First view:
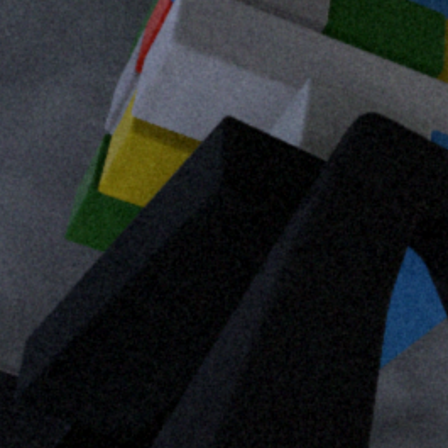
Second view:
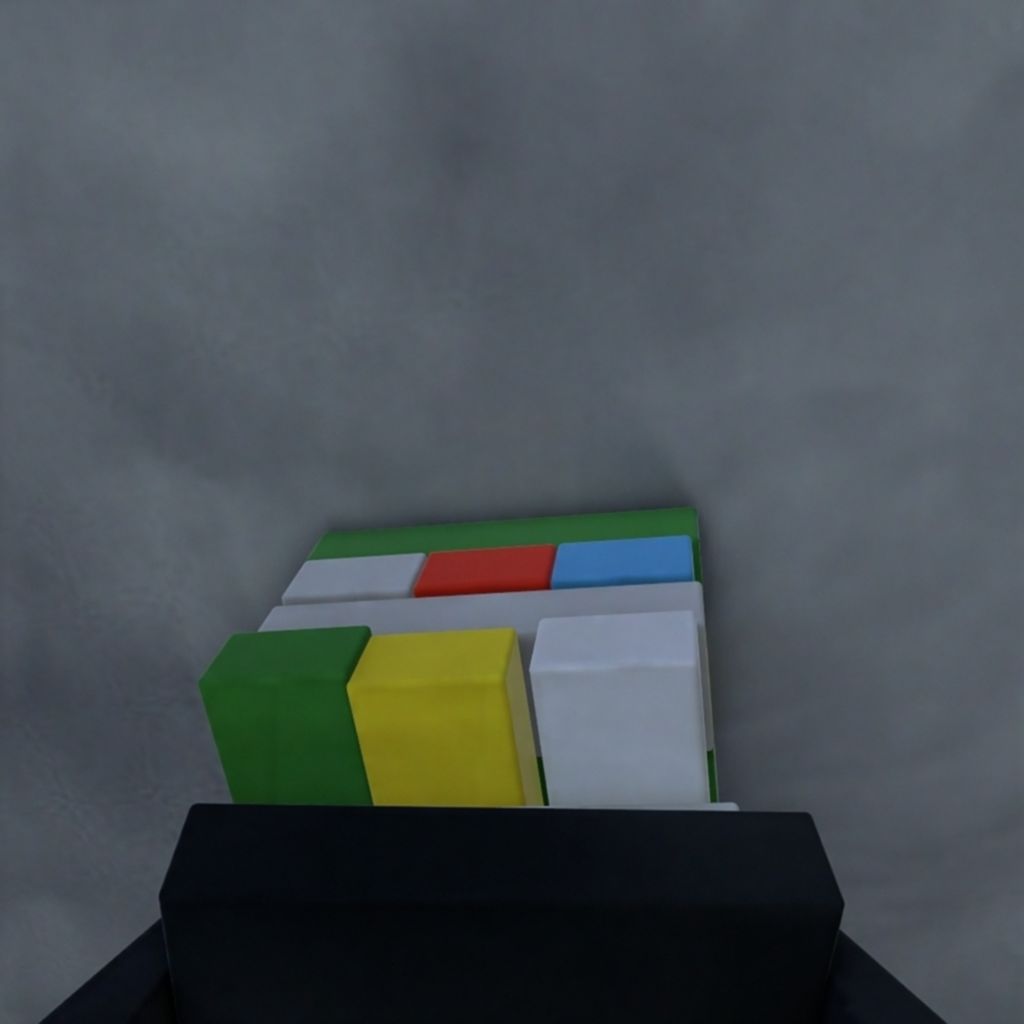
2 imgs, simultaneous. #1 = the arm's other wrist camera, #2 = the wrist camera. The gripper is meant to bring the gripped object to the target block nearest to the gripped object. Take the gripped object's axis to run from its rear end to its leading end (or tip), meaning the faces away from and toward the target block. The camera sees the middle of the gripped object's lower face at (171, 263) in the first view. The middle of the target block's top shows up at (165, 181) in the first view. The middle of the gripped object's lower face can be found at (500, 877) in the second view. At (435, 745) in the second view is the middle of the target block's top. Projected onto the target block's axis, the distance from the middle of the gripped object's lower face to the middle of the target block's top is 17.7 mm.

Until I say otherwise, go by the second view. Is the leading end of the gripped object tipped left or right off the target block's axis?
left
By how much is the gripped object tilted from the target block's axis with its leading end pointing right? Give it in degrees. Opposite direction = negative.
-9
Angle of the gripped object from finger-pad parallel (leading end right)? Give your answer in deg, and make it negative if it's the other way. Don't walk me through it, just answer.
-1
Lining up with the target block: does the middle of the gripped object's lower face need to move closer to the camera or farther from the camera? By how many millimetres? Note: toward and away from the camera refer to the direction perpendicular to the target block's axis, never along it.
2 mm farther
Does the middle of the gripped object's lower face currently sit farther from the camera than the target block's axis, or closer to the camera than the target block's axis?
closer
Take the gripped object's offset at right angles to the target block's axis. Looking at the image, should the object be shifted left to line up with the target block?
Yes
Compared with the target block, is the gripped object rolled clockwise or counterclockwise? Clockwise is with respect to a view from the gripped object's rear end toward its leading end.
clockwise
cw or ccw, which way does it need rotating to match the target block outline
ccw
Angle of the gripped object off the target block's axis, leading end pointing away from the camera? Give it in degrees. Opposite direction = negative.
-1
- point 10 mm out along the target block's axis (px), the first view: (152, 242)
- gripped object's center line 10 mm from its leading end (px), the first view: (166, 332)
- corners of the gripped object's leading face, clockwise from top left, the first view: (226, 111), (353, 170), (130, 377), (24, 339)
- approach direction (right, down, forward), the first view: [0.17, -0.81, 0.57]
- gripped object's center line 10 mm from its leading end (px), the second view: (502, 975)
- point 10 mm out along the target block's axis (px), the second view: (415, 810)
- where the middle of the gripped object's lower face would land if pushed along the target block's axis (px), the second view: (525, 751)
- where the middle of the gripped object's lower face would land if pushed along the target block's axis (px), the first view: (195, 148)
